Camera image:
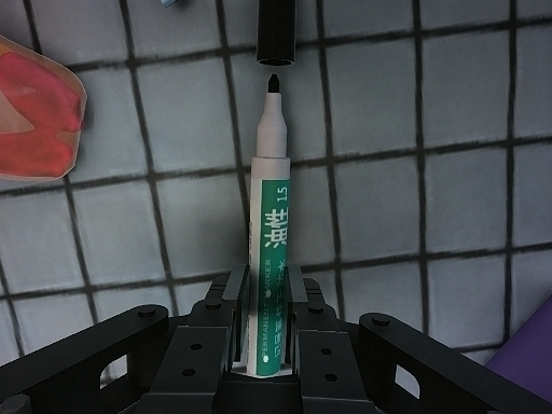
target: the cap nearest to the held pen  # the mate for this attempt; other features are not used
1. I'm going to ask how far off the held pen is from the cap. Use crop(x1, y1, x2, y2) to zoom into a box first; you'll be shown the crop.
crop(210, 30, 330, 150)
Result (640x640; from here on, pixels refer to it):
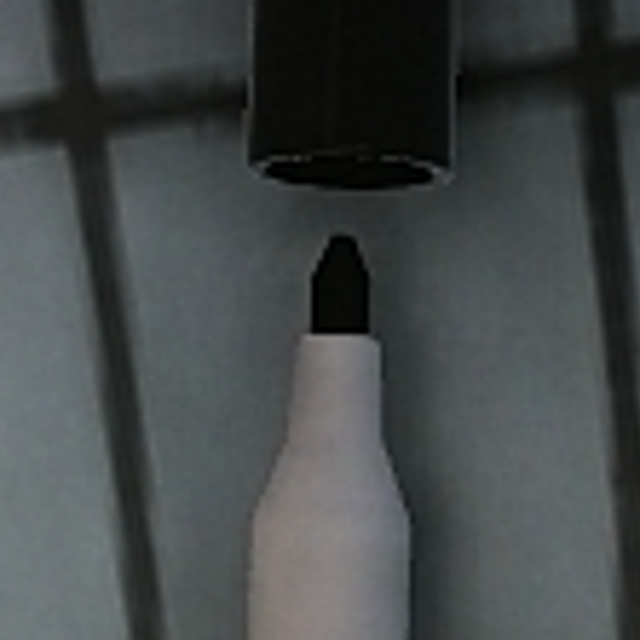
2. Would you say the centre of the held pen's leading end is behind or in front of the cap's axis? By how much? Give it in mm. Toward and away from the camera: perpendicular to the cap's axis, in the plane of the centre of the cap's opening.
Can't tell exactly from this view: somewhere between 10 mm in front and 0 mm. A closer look or another angle would help.
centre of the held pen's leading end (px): [342, 235]
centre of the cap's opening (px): [349, 173]
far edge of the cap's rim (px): [349, 188]
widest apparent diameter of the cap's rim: 164 px
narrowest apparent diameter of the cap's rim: 30 px
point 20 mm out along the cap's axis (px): [341, 459]
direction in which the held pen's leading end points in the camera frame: [0.04, -0.98, -0.18]
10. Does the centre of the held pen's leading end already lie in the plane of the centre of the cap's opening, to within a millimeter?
no
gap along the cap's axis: 5 mm
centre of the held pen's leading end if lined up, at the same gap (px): [347, 242]
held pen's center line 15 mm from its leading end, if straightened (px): [336, 452]
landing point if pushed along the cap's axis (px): [344, 165]
